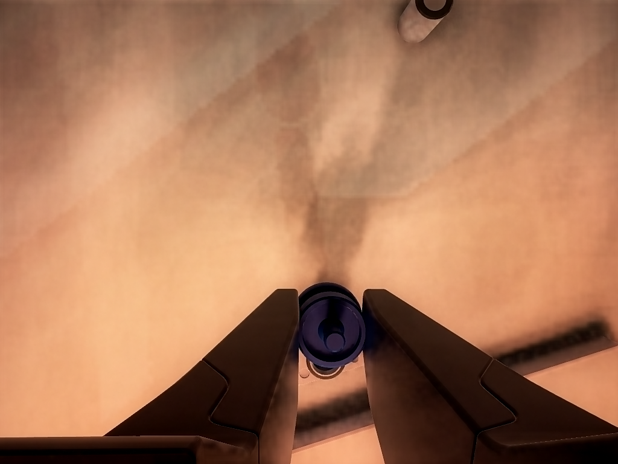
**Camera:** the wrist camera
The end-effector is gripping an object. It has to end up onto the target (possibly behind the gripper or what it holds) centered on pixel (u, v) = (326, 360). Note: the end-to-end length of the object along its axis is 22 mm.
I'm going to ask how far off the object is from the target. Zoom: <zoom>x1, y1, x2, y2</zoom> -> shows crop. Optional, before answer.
<zoom>190, 170, 430, 410</zoom>
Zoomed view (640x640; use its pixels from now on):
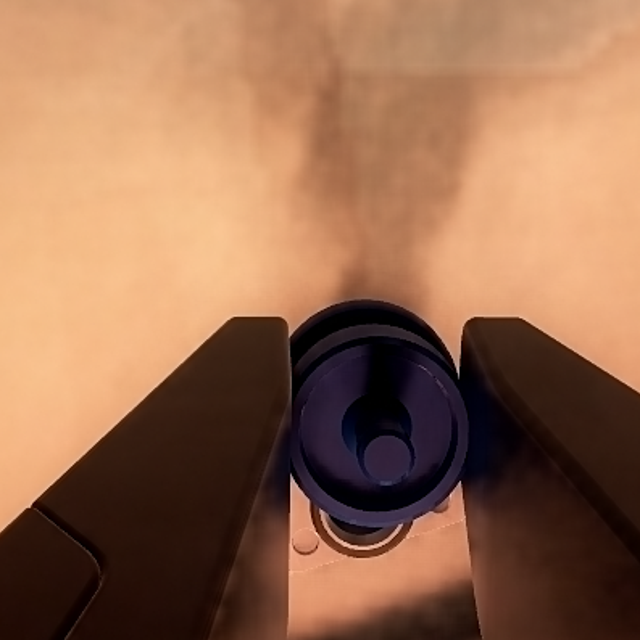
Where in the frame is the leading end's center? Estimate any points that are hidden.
(363, 390)
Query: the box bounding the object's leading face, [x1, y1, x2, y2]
[271, 298, 455, 481]
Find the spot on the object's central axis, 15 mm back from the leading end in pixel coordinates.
(378, 434)
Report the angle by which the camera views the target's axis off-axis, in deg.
17.5
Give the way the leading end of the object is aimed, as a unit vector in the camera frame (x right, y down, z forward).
[-0.04, -0.05, 1.00]
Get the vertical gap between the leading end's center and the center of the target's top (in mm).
0.7
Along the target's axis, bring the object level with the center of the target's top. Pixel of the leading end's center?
(363, 388)
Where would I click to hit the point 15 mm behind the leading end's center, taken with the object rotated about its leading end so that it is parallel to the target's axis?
(379, 439)
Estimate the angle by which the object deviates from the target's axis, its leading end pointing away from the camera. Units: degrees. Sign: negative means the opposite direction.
1.3
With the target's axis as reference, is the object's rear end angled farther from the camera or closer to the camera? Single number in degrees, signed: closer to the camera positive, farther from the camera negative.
1.3
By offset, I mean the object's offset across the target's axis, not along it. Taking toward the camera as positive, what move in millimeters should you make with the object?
-9.2 mm
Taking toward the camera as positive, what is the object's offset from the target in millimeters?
9.2 mm
